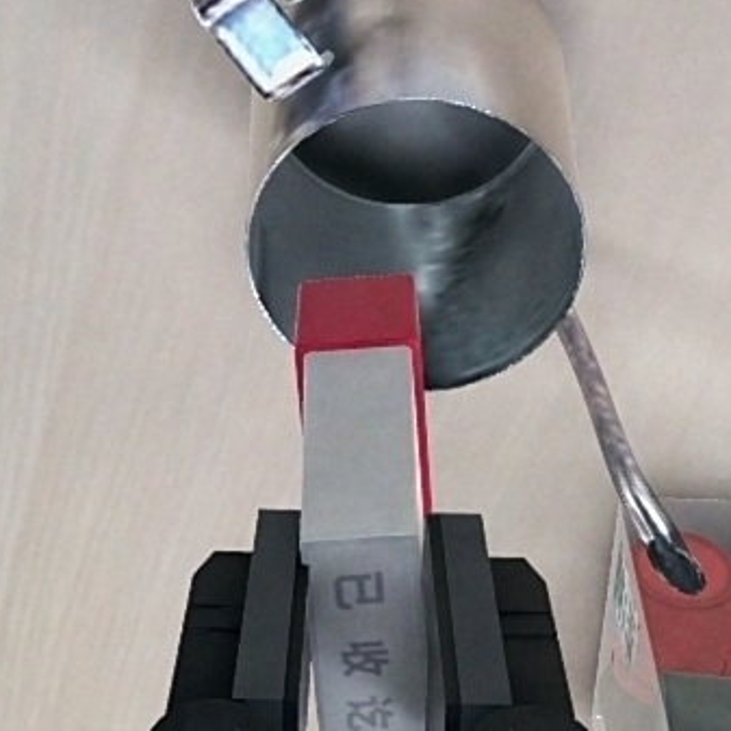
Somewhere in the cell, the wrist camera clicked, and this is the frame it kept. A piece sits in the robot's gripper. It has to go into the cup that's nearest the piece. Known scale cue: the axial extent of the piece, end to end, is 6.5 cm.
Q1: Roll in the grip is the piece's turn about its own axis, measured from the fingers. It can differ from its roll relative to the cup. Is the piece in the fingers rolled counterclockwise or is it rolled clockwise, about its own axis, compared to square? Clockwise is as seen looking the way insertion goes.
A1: Counterclockwise
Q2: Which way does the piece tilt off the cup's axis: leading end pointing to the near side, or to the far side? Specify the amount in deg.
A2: Far side, 7 deg
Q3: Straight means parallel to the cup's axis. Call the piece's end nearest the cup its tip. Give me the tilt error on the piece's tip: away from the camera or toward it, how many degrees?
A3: Away from the camera, 7°
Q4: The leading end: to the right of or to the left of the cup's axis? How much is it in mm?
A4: Left, 8.8 mm
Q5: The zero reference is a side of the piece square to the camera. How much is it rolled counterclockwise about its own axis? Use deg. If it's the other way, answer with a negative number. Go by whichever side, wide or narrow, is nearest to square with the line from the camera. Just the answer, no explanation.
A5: 3
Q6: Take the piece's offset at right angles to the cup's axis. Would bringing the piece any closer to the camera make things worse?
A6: Yes
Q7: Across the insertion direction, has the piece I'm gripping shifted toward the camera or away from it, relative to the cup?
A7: It has shifted toward the camera.
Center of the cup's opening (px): (415, 252)
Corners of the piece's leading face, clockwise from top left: (298, 280), (414, 272), (429, 492), (319, 499)
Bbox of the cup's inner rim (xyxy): [249, 101, 583, 390]
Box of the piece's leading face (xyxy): [298, 272, 429, 499]
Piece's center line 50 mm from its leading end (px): (368, 582)
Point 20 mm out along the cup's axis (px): (418, 311)
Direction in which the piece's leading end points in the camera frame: [0.00, -0.31, 0.95]
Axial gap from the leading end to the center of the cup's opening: 47.9 mm
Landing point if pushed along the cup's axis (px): (367, 234)
